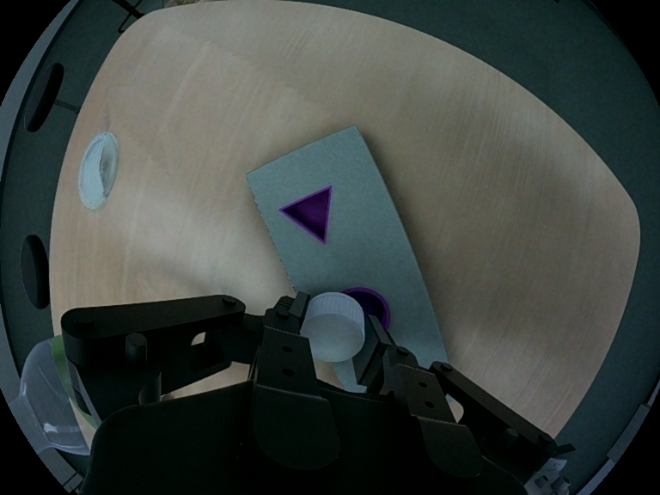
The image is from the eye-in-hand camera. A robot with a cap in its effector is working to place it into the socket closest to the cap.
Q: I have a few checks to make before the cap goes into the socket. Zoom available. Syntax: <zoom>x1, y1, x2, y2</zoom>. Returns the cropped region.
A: <zoom>240, 210, 440, 410</zoom>
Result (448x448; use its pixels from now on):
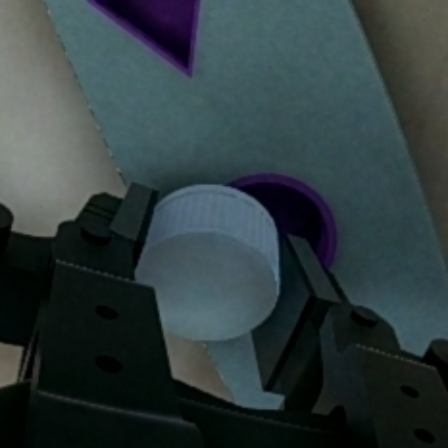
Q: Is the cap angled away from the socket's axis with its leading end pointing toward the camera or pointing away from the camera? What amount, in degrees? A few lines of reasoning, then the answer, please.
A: If it were straight, the cap would be seen about 21° from end-on
It's seen about 35° from end-on
Its rear end leans 35 - 21 = 14° away from the camera, so its leading end points toward the camera
Answer: toward, 14°
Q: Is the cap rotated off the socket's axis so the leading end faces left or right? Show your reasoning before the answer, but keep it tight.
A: Leading end at [210, 241]
10 mm back along its center line: [207, 268]
If it were straight, that would be at [208, 258]
The difference has a component of 2.2 px left
At about 4.73 px/mm, that's 2.2 / 4.73 = 0.5 mm
Its rear end leans asin(0.5 / 10) = 3° that way, so its leading end points right
Answer: right
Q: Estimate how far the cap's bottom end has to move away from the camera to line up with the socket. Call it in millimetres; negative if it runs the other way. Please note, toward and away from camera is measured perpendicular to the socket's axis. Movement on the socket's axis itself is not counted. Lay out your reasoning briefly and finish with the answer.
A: Leading end at [210, 241], socket at [264, 244]
Gap along the axis ≈ 10.5 mm
Pushed straight in, it lands at [211, 226]
Its miss has a component of 20.7 px toward the camera
Scale that way ≈ 3.75 px/mm
Offset = 20.7 / 3.75 = 5.5 mm
Answer: +5.5
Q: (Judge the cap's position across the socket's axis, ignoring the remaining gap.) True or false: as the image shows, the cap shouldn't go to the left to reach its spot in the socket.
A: True
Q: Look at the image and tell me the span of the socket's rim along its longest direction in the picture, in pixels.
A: 130 px
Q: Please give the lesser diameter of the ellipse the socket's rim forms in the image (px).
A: 118 px
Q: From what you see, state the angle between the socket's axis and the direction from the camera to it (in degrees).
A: 22°
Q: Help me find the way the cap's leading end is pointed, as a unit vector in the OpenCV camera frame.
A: [0.08, -0.32, 0.94]
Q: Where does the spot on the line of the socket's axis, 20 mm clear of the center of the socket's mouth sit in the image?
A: [270, 277]
